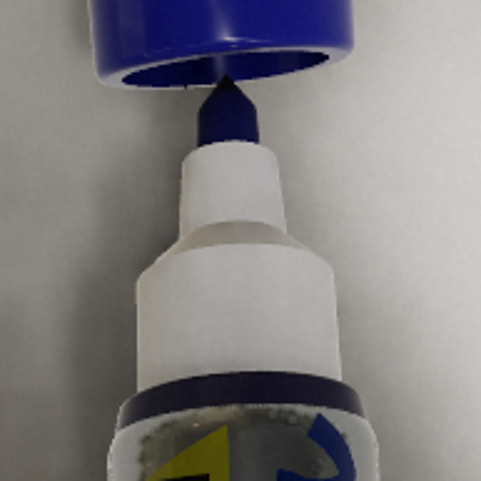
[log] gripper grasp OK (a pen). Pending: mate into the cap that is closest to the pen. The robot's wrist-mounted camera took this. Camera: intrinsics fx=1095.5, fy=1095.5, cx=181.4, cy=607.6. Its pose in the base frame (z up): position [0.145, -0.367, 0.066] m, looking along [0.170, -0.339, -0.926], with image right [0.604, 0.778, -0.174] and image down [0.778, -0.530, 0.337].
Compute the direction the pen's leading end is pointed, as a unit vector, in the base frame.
[-0.79, 0.47, -0.40]

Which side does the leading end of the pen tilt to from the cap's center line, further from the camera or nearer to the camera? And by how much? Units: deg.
further, 23 degrees

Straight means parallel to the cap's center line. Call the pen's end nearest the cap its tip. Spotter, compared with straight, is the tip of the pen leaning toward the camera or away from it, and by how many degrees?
Away from the camera, 23°

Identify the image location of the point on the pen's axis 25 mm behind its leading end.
[239, 404]

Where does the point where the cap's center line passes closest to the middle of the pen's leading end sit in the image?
[225, 73]

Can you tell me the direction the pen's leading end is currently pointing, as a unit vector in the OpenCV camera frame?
[-0.04, -1.00, 0.07]

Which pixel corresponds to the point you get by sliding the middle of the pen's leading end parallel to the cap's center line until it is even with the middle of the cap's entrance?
[225, 70]

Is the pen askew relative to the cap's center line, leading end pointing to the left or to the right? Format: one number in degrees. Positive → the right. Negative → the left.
2

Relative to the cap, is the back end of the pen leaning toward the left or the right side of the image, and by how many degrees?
Toward the left side, 2 degrees

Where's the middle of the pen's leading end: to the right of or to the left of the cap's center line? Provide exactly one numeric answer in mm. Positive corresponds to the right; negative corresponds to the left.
0

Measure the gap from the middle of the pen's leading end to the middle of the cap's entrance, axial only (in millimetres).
0 mm

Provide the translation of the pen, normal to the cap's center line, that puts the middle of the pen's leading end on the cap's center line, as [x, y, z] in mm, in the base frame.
[0.0, 0.0, 0.2]

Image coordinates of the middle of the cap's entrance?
[224, 69]
